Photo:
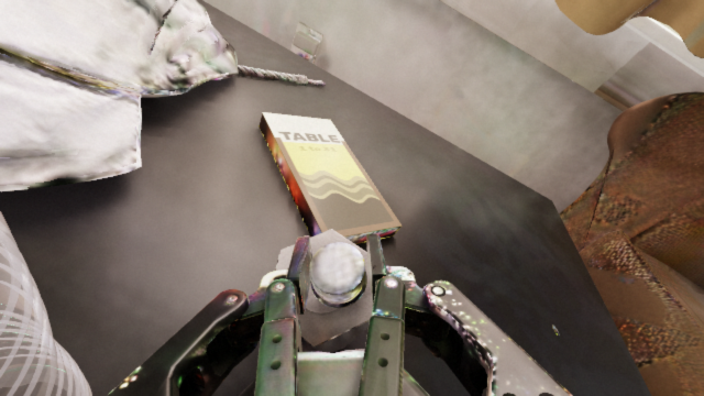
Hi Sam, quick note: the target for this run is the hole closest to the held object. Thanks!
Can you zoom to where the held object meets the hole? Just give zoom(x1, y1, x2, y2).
zoom(260, 210, 420, 370)
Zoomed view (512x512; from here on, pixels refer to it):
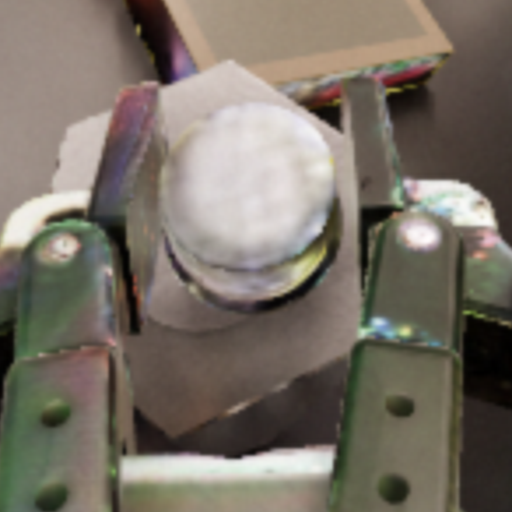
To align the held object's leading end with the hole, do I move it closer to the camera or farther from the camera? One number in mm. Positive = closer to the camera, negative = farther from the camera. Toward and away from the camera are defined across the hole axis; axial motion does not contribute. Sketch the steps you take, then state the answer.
Leading end at (253, 224), hole at (203, 231)
Gap along the axis ≈ 9.1 mm
Pushed straight in, it lands at (256, 237)
Its miss has a component of 23.7 px closer to the camera
Scale that way ≈ 5.32 px/mm
Offset = 23.7 / 5.32 = 4.5 mm
Answer: -4.5
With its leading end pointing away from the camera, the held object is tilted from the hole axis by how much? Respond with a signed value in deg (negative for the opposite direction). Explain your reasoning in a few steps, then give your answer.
If it were straight, the held object would be seen about 16° from end-on
It's seen about 22° from end-on
Its back end leans 22 - 16 = 6° farther from the camera, so its leading end points closer to the camera
Answer: -6
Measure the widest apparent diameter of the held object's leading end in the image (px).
181
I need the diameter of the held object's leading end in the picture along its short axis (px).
172
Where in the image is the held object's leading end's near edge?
(282, 311)
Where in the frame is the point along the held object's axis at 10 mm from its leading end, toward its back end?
(249, 201)
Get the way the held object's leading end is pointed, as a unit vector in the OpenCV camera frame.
[0.03, 0.61, 0.79]
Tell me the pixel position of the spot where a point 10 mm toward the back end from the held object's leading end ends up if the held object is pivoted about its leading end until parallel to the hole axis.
(249, 207)
